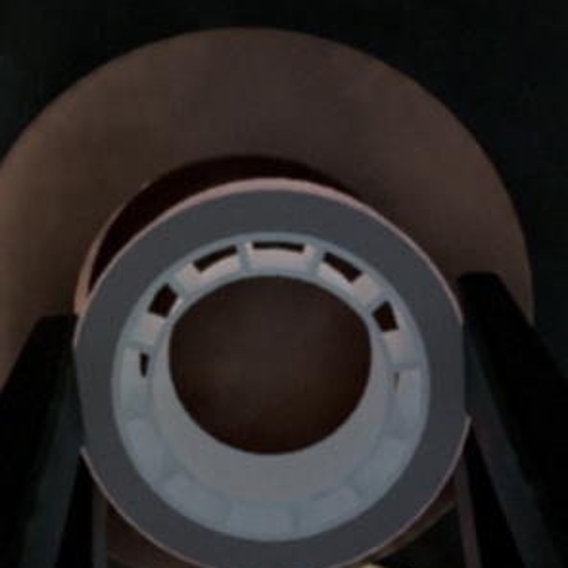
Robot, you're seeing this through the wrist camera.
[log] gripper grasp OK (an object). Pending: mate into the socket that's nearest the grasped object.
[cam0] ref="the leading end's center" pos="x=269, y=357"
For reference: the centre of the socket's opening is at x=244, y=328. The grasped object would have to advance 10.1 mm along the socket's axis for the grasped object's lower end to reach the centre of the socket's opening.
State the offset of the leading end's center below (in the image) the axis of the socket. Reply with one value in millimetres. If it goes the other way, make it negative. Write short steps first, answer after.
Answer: Leading end at x=269, y=357, socket at x=244, y=328
Gap along the axis ≈ 10.1 mm
Pushed straight in, it lands at x=269, y=341
Its miss has a component of 12.8 px down in the image
Scale that way ≈ 7.33 px/mm
Offset = 12.8 / 7.33 = 1.7 mm
=> 1.7
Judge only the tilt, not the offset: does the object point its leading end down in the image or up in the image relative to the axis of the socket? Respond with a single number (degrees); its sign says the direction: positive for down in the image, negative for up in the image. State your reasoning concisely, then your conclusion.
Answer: Leading end at x=269, y=357
10 mm back along its center line: x=269, y=376
If it were straight, that would be at x=270, y=377
The difference has a component of 0.9 px up in the image
At about 8.44 px/mm, that's 0.9 / 8.44 = 0.1 mm
Its rear end leans asin(0.1 / 10) = 1° that way, so its leading end points down in the image
=> 1
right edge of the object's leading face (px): x=447, y=359
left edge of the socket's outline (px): x=73, y=327
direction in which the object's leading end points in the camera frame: [0.04, -0.22, 0.98]
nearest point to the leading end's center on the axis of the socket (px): x=242, y=343
